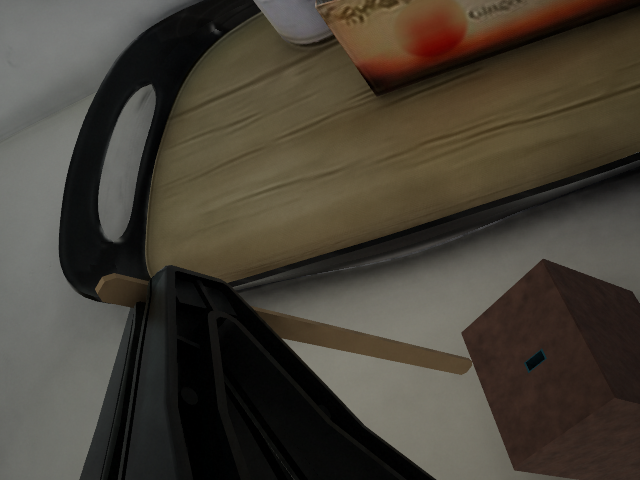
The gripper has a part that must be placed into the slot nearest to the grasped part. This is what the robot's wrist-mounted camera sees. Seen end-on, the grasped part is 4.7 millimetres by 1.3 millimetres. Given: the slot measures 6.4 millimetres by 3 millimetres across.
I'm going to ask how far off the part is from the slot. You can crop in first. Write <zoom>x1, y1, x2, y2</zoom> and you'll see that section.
<zoom>350, 210, 620, 480</zoom>
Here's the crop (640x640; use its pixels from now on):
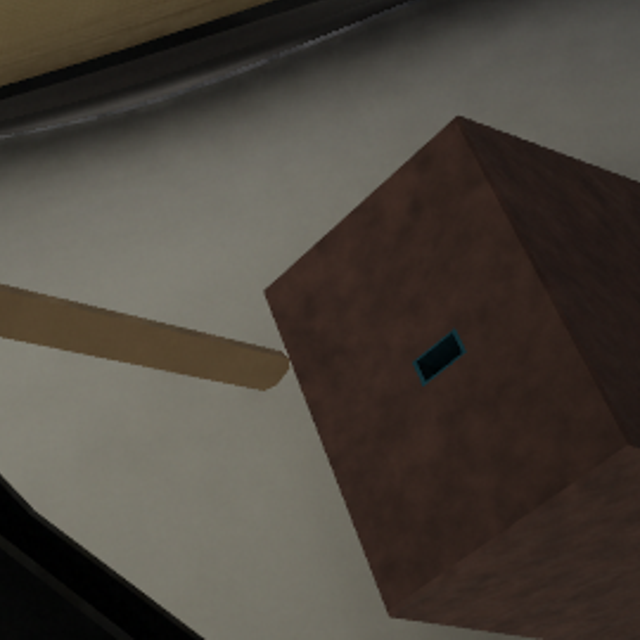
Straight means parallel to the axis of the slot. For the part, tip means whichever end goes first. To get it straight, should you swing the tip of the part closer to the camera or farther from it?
closer
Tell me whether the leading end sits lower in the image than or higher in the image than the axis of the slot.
Lower
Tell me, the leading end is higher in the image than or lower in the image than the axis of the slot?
Lower
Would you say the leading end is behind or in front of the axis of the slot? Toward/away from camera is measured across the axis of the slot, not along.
In front
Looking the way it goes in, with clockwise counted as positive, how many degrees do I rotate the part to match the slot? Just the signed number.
+18.2
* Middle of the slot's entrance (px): (439, 357)
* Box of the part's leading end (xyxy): [263, 352, 296, 392]
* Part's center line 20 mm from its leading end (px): (178, 350)
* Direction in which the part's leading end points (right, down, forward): [0.67, 0.24, 0.70]
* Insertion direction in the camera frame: [0.83, 0.26, 0.48]
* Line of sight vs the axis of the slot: 41.9 degrees
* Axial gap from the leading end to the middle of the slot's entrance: 28.5 mm
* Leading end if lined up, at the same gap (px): (268, 312)
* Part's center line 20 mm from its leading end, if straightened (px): (141, 339)
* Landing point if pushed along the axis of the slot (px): (453, 413)
